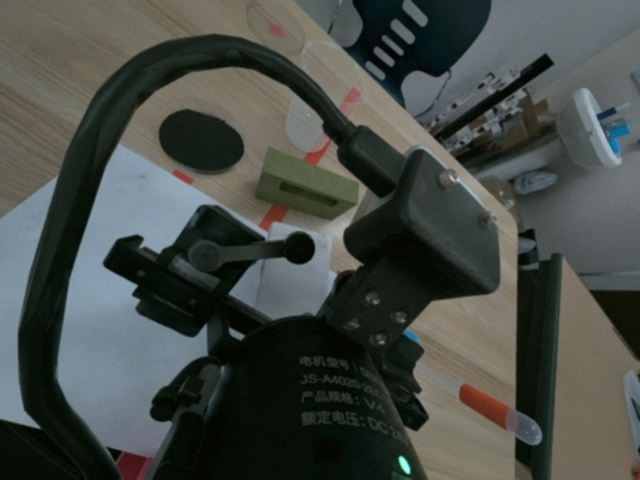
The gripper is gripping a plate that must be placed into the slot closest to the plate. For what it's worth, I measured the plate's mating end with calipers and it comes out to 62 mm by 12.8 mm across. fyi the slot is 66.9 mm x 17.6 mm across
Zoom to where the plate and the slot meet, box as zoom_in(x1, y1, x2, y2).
zoom_in(190, 80, 440, 330)
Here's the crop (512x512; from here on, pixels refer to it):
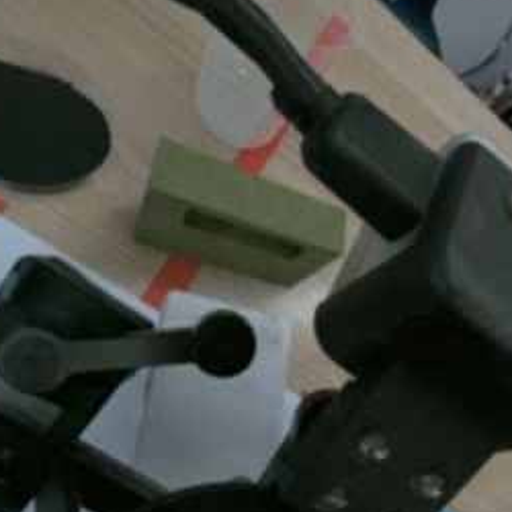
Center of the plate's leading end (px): (230, 306)
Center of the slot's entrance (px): (245, 236)
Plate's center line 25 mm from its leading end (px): (223, 357)
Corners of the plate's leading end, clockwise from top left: (170, 286), (293, 318), (281, 324), (165, 294)
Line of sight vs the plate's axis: 71 deg
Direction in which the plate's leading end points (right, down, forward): [0.11, -0.95, 0.29]
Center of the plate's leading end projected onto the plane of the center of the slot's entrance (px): (243, 225)

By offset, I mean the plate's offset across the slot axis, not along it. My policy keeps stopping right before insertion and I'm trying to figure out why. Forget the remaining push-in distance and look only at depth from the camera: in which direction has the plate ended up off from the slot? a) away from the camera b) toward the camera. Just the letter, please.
b

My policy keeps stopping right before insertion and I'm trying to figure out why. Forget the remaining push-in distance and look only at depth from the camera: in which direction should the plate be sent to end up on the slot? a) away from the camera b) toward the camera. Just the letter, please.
a

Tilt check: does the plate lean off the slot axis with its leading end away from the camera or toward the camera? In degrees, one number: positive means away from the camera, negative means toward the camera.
0

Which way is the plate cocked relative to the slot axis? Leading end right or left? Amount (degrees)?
0 deg
